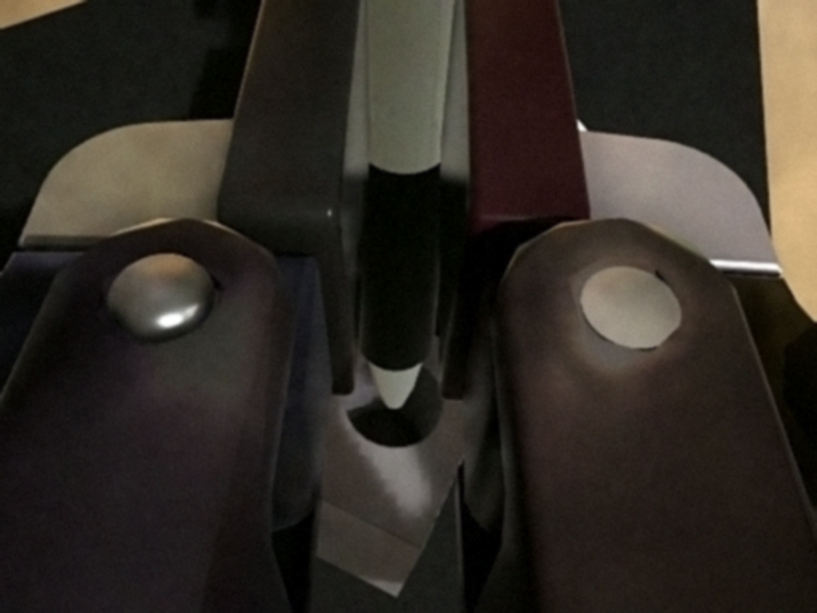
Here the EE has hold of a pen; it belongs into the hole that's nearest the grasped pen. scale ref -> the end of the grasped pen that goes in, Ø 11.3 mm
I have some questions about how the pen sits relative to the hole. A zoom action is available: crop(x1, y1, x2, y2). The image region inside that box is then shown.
crop(270, 200, 540, 470)
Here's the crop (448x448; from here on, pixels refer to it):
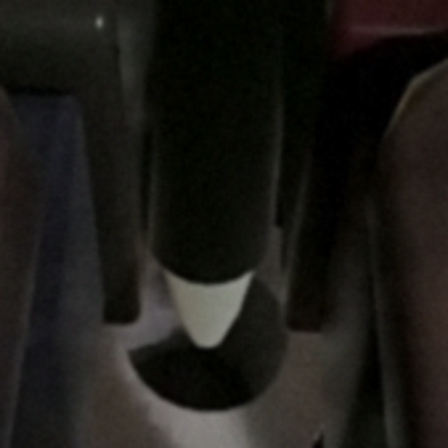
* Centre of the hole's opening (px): [206, 333]
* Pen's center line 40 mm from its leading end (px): [215, 63]
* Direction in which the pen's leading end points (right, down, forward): [-0.03, 0.60, 0.80]
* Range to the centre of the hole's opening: 12.7 cm

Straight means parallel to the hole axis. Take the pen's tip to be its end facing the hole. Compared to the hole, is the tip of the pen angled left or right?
Right.

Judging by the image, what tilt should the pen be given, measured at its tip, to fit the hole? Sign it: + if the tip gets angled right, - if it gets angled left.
-6°

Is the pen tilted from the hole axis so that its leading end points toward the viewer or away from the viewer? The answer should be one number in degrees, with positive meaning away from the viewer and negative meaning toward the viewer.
-4
